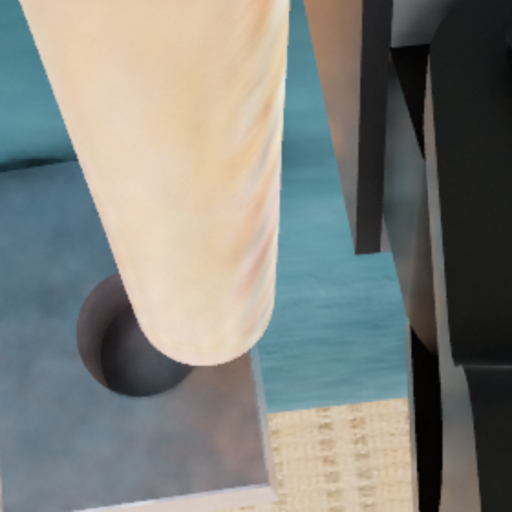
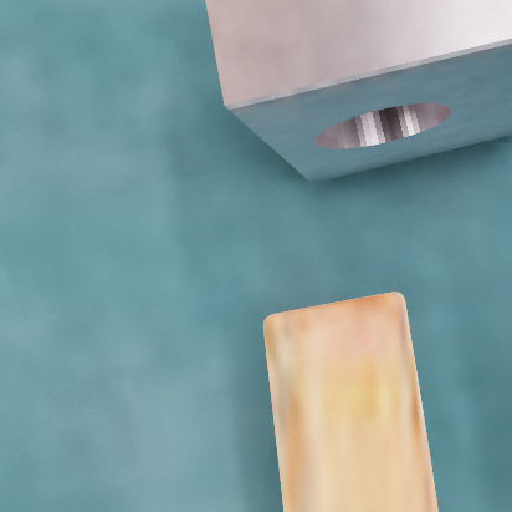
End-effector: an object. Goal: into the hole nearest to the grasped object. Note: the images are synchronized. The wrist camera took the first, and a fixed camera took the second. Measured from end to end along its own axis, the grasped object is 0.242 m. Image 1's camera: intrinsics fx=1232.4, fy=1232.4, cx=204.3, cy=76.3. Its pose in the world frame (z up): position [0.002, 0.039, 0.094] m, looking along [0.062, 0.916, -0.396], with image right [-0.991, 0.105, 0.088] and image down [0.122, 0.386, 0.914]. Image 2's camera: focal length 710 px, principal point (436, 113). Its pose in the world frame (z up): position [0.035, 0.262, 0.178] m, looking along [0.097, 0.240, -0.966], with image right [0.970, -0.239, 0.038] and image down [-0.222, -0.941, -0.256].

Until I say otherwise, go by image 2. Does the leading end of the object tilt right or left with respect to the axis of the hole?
right
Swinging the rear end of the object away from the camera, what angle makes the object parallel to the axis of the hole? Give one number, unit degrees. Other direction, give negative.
-1
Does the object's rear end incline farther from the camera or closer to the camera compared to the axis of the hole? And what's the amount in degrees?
farther, 1°
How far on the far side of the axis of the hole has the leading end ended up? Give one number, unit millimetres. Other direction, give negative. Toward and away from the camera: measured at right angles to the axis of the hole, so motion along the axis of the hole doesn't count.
-1.3
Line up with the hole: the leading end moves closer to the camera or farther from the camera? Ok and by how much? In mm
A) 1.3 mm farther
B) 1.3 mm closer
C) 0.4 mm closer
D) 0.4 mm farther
A
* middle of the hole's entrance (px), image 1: (141, 329)
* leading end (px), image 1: (204, 296)
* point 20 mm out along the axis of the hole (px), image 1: (126, 308)
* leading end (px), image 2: (333, 302)
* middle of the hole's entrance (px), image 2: (384, 127)
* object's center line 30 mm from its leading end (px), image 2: (358, 477)
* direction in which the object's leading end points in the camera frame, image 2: [-0.17, -0.96, 0.23]
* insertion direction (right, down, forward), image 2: [-0.24, -0.94, 0.24]
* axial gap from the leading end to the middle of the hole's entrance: 30.8 mm
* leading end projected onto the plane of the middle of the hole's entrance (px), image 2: (301, 144)
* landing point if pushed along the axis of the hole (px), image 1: (219, 329)
